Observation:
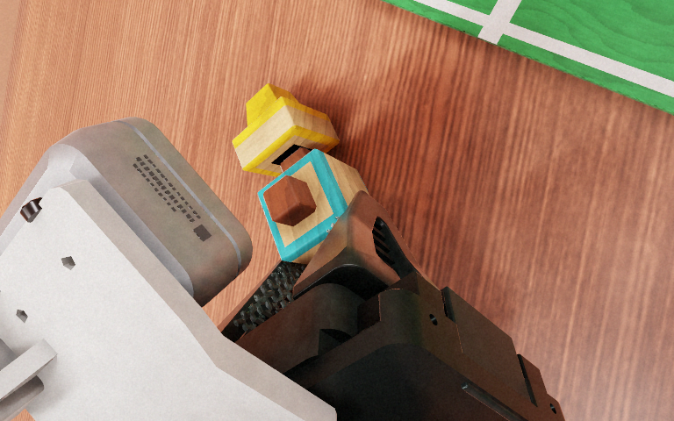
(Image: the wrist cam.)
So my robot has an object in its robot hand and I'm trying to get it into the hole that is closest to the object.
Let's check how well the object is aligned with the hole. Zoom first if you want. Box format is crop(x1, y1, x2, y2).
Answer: crop(210, 120, 340, 250)
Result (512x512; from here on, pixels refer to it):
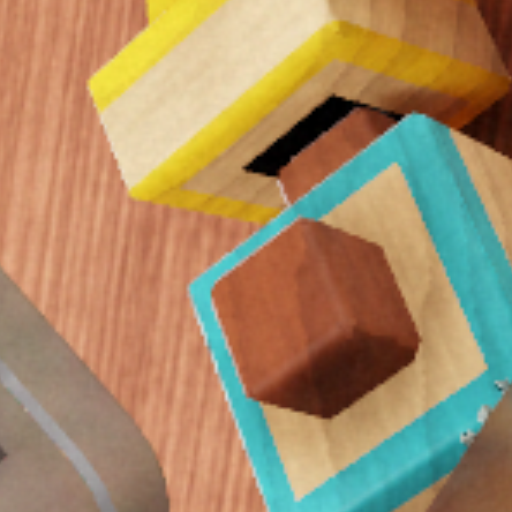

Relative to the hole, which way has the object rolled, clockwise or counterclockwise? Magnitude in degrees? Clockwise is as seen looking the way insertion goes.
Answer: 4.9° clockwise

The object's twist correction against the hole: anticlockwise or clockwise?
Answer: The twist correction is anticlockwise.

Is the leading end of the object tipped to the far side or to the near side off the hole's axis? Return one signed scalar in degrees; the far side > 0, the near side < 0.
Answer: 4.8
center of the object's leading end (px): (350, 149)
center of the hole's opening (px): (328, 144)
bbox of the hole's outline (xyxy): [239, 94, 415, 190]
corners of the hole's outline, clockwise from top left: (239, 170), (332, 94), (415, 118), (325, 190)
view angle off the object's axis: 57.8°
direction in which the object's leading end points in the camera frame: [-0.37, -0.83, 0.42]
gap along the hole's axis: 1.8 mm
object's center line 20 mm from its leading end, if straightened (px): (419, 310)
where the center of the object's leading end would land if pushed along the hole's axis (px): (344, 136)
